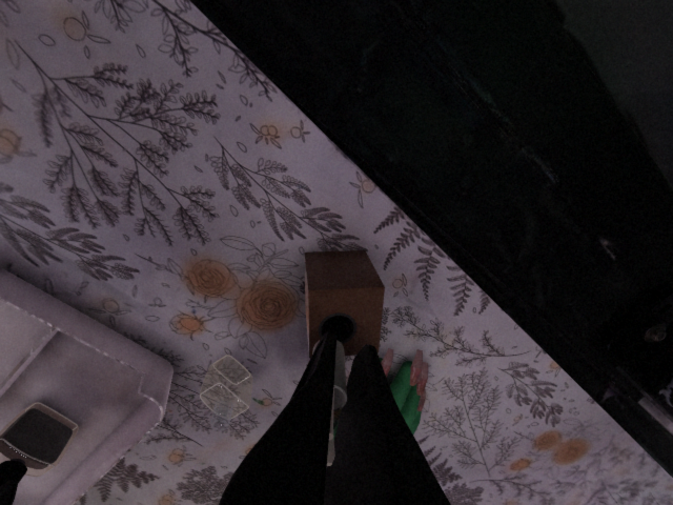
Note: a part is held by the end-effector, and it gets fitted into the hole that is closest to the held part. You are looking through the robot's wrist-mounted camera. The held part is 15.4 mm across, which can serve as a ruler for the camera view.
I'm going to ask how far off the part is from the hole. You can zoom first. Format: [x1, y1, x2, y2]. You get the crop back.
[270, 280, 380, 390]
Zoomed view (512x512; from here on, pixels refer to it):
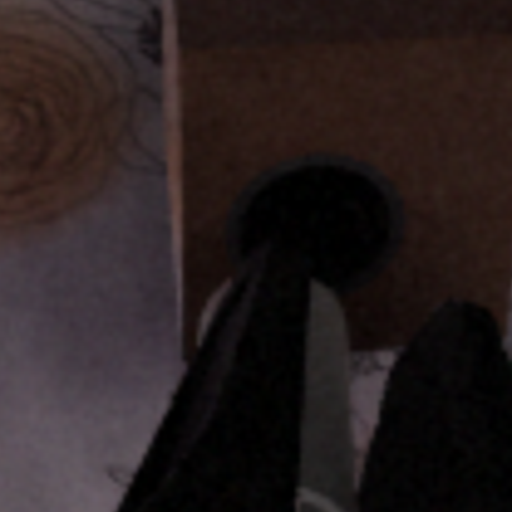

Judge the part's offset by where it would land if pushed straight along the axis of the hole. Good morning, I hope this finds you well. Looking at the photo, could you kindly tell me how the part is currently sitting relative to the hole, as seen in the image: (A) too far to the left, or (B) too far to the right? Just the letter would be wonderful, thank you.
A

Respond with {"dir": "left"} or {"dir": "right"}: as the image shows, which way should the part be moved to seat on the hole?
{"dir": "right"}

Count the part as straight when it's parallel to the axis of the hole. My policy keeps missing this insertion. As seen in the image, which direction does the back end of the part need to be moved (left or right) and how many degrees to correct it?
Right, 6 degrees

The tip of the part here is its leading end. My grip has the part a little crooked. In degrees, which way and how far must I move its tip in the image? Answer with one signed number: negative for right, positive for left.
6°

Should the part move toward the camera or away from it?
away

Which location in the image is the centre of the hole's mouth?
(315, 229)

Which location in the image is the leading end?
(272, 323)

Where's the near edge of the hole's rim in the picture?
(304, 167)

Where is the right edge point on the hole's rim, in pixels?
(391, 214)

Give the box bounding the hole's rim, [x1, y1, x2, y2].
[238, 165, 391, 291]

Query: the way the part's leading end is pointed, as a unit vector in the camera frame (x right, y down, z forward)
[-0.02, -0.39, 0.92]

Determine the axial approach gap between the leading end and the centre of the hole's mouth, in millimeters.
16 mm

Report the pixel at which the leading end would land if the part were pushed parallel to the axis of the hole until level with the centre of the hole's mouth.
(257, 232)
